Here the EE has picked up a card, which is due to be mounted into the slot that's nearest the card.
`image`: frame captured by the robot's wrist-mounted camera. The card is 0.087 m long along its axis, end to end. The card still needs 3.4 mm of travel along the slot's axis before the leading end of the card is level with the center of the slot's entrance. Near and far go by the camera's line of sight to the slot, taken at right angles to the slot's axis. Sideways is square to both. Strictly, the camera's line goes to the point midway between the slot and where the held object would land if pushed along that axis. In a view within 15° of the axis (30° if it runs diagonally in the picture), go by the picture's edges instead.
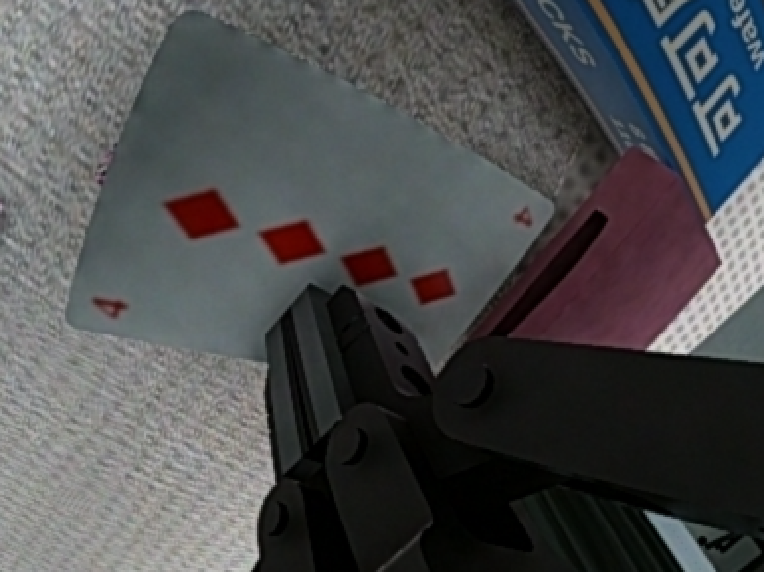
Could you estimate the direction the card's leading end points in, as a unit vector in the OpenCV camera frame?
[0.66, 0.15, 0.73]
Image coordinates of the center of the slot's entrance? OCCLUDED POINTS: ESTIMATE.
[519, 314]
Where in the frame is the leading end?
[486, 301]
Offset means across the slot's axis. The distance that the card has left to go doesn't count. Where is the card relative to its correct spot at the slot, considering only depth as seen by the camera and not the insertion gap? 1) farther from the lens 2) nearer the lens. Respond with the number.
1
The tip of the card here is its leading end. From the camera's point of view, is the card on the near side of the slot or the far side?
The far side.
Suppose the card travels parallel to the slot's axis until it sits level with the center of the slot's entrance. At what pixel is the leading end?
[493, 305]
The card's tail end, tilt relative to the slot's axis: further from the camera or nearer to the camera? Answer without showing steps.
further
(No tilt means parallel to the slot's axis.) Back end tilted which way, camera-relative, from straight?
Away from the camera.
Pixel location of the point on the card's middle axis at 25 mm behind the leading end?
[407, 275]
